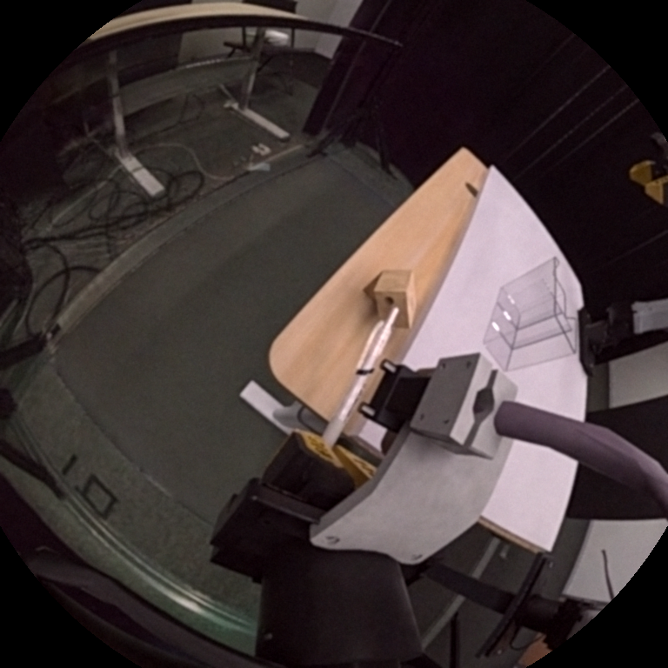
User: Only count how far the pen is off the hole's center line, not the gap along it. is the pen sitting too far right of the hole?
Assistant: yes
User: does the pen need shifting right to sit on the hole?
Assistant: no
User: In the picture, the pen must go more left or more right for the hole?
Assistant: More left
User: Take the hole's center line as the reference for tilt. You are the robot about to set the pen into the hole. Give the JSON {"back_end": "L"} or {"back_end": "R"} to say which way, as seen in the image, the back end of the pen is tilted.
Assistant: {"back_end": "L"}
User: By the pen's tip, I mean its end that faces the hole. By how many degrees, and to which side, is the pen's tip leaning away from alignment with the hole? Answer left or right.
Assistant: 5.8 degrees, right
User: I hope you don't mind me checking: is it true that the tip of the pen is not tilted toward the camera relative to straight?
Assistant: No
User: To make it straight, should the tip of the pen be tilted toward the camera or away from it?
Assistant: The tip should be tilted 23.7° away from the camera.
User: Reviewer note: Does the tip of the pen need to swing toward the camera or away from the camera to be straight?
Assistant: The tip needs to swing 23.7° away from the camera.
